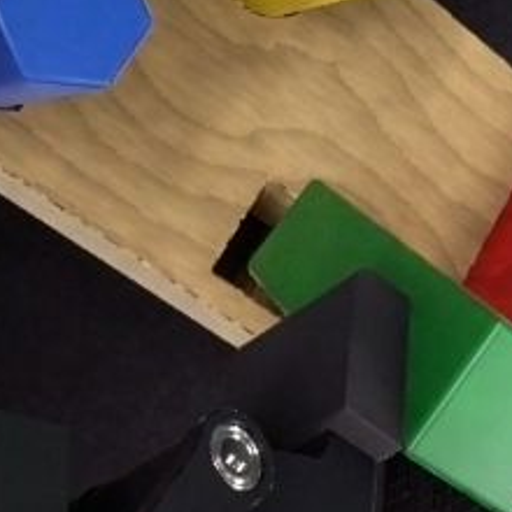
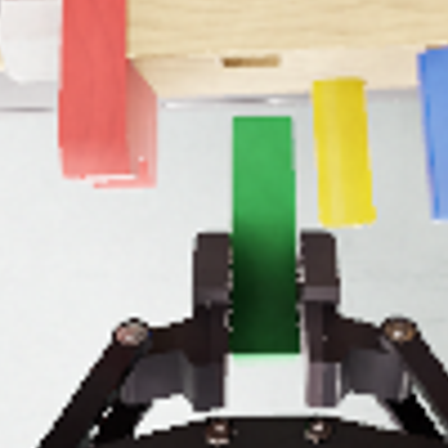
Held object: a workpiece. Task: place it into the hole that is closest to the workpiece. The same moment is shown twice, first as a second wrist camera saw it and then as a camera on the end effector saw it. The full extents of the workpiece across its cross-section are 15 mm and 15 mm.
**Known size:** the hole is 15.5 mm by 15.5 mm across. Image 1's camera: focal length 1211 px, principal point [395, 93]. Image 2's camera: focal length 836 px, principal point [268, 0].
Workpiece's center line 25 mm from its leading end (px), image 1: [390, 315]
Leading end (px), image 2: [262, 125]
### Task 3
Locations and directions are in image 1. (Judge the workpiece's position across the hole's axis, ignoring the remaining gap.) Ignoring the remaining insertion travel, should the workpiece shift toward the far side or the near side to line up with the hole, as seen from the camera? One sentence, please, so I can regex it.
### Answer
It should shift toward the far side.
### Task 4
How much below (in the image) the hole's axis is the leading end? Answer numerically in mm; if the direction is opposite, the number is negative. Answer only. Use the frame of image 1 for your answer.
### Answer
-1
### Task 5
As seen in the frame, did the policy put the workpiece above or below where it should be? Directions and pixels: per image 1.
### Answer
Above
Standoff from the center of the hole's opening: 16 mm
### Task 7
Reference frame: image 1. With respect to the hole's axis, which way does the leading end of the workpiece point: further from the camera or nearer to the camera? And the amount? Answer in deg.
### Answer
Further, 4°
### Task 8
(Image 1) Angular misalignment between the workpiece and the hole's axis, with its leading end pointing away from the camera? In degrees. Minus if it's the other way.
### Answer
4
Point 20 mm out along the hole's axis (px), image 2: [253, 142]
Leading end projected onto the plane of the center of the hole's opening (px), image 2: [259, 62]
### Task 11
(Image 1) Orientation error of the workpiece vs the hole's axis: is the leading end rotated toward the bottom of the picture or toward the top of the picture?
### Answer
Up
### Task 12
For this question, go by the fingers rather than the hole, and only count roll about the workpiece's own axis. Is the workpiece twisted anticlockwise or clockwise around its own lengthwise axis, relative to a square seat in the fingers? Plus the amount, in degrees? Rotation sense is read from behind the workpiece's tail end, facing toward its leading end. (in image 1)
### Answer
Anticlockwise, 2°
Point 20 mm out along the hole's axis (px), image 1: [346, 264]
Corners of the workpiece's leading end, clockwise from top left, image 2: [230, 114], [293, 113], [292, 136], [233, 137]
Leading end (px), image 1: [319, 249]
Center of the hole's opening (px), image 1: [282, 252]
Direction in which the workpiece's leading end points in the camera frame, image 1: [-0.38, -0.18, 0.91]
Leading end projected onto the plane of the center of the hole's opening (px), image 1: [270, 241]
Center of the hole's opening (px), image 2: [250, 62]
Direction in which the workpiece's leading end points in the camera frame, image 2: [-0.02, -0.86, 0.51]
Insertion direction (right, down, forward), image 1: [-0.49, 0.04, 0.87]
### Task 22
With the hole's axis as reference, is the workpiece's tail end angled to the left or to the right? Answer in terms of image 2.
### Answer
Left
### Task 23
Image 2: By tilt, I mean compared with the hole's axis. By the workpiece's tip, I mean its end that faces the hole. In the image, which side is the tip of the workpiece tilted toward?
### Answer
Right
